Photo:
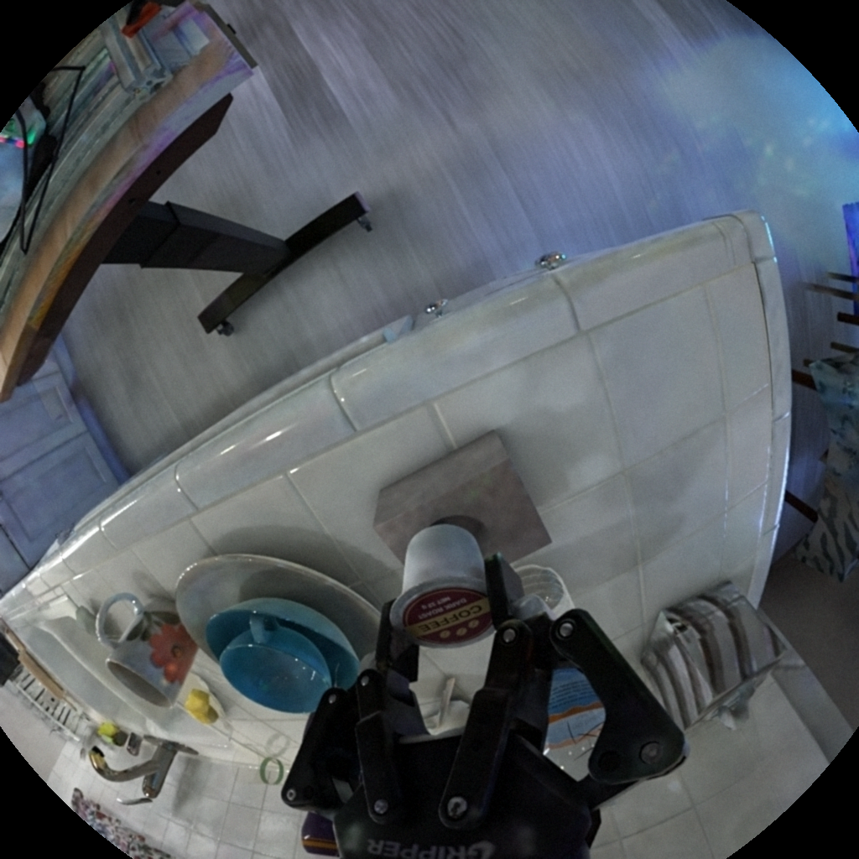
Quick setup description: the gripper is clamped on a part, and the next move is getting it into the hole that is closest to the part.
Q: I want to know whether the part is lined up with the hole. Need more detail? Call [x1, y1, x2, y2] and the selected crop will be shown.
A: [300, 410, 540, 650]
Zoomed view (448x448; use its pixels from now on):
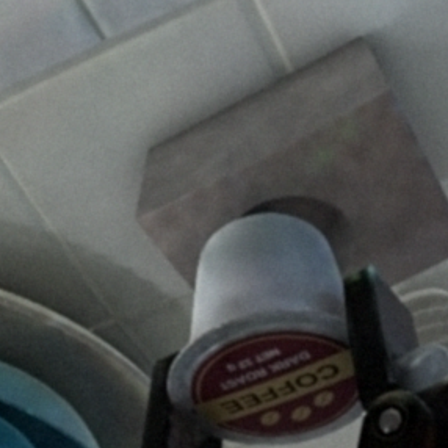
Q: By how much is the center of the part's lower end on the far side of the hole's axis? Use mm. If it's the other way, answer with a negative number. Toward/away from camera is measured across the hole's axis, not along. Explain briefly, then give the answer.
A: Leading end at (265, 263), hole at (290, 249)
Gap along the axis ≈ 20.1 mm
Pushed straight in, it lands at (261, 221)
Its miss has a component of 31.1 px closer to the camera
Scale that way ≈ 2.52 px/mm
Offset = 31.1 / 2.52 = 12.3 mm
So: -12.3
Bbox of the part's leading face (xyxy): [199, 211, 330, 309]
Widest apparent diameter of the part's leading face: 132 px
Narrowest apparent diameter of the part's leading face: 97 px
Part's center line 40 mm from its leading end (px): (277, 370)
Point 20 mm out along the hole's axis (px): (296, 291)
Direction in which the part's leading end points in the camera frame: [-0.04, -0.37, 0.93]
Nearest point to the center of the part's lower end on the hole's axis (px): (296, 291)
